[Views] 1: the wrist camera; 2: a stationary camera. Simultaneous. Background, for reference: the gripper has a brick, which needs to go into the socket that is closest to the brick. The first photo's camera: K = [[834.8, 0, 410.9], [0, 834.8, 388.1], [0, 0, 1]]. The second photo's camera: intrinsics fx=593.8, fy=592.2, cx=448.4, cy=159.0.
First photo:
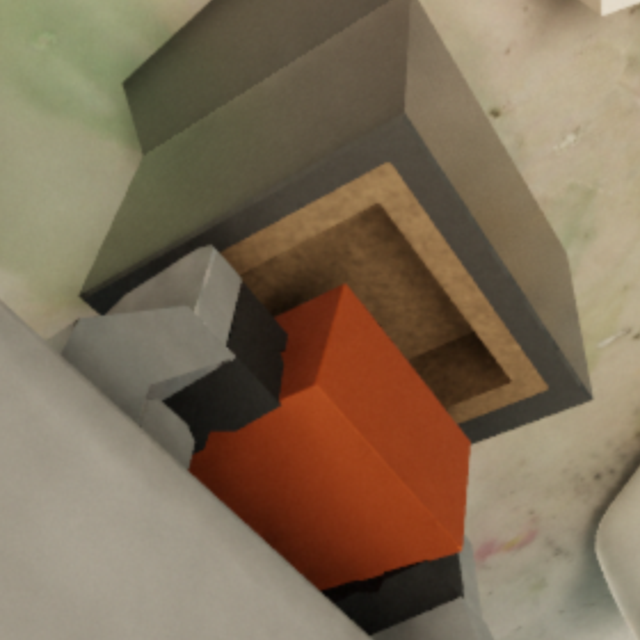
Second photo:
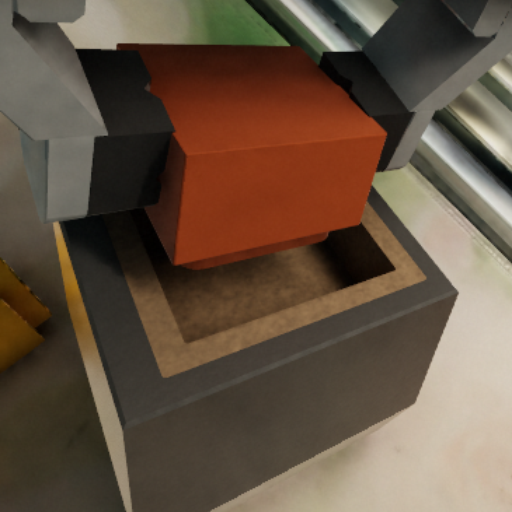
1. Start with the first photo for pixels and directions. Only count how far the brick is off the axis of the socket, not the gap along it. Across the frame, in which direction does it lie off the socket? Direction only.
left
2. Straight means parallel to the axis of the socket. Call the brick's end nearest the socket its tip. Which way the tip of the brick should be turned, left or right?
It should be turned to the left.
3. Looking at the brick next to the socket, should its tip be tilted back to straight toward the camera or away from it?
Its tip should be tilted back toward the camera.
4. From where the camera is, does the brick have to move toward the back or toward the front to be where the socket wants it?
front
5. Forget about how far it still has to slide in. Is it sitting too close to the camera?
No
